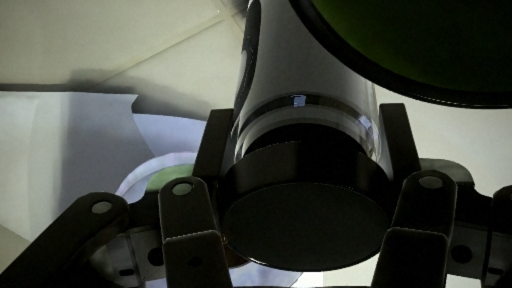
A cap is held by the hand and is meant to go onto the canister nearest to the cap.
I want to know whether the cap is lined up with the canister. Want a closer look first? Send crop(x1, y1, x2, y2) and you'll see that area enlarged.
crop(210, 40, 450, 280)
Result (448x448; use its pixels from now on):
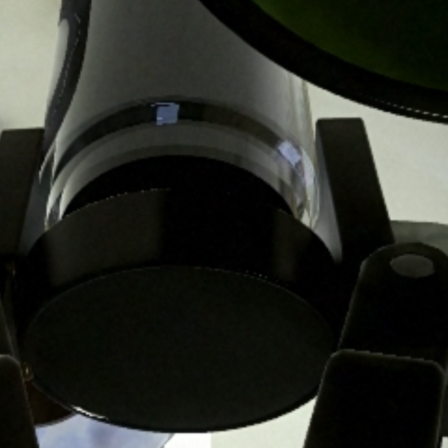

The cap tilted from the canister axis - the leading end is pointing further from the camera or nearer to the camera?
nearer

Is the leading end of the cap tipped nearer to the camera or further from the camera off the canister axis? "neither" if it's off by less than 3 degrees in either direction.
nearer

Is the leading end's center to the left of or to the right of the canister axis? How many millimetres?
0.2 mm right
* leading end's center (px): (178, 286)
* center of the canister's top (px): (177, 220)
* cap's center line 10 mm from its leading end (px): (178, 346)
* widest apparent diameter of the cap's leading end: 315 px
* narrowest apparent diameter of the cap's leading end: 181 px
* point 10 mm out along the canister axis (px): (177, 268)
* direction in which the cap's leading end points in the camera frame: [0.05, -0.77, 0.63]
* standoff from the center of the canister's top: 13.1 mm
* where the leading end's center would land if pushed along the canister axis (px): (178, 223)
